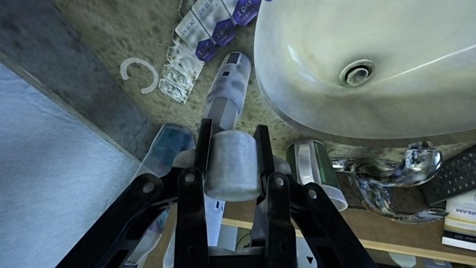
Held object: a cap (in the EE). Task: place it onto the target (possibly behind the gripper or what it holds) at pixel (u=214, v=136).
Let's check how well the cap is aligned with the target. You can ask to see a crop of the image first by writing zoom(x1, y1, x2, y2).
zoom(150, 100, 280, 230)
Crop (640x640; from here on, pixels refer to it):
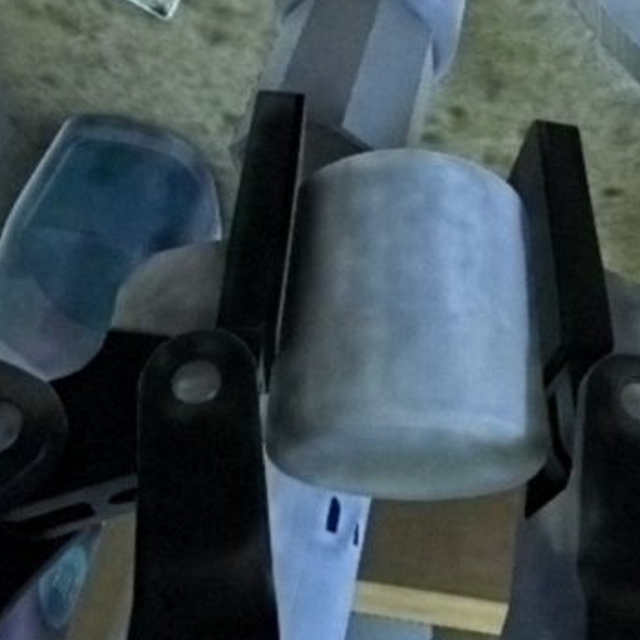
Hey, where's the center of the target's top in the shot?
(317, 180)
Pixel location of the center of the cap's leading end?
(409, 214)
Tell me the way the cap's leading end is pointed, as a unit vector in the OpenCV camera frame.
[0.00, -0.79, 0.61]
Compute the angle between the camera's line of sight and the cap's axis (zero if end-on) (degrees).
56 deg
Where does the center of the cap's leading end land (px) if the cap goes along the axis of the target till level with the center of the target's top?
(417, 174)
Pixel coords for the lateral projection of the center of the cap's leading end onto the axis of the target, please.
(305, 218)
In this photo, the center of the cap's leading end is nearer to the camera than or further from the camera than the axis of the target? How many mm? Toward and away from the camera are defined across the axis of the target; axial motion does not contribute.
Nearer, 8 mm
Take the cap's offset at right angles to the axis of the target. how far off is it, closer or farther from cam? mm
closer, 8 mm
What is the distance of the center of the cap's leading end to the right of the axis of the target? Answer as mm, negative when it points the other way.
15
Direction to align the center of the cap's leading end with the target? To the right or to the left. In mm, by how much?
Left, 15 mm
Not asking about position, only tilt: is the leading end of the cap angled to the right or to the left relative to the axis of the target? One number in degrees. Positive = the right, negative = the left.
-9
